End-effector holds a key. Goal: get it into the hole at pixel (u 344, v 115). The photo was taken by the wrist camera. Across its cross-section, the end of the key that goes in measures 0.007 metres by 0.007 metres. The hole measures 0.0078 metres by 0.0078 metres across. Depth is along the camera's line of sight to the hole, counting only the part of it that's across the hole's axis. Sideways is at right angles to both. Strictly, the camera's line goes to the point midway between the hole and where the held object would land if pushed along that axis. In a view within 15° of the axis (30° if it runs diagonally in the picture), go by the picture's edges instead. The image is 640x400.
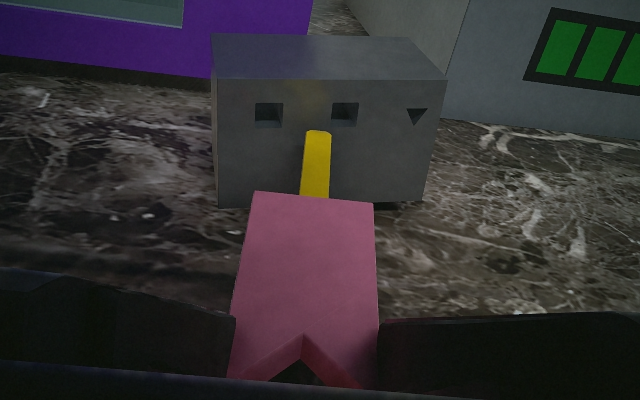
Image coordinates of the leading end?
(317, 137)
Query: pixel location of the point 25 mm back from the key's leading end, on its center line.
(313, 193)
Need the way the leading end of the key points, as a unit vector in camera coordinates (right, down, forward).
[0.04, -0.63, 0.78]
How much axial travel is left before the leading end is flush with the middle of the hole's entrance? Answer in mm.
6 mm
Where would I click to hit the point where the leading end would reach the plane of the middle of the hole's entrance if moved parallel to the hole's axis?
(313, 127)
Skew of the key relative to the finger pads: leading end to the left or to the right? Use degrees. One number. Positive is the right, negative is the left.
0
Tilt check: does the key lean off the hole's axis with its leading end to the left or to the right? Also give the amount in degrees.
14° right
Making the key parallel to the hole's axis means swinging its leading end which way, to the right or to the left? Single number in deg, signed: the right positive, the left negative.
-14
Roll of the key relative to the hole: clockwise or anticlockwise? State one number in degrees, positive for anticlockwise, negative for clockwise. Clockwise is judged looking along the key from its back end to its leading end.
-1
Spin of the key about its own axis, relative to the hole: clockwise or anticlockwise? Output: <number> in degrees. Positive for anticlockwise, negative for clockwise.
-1
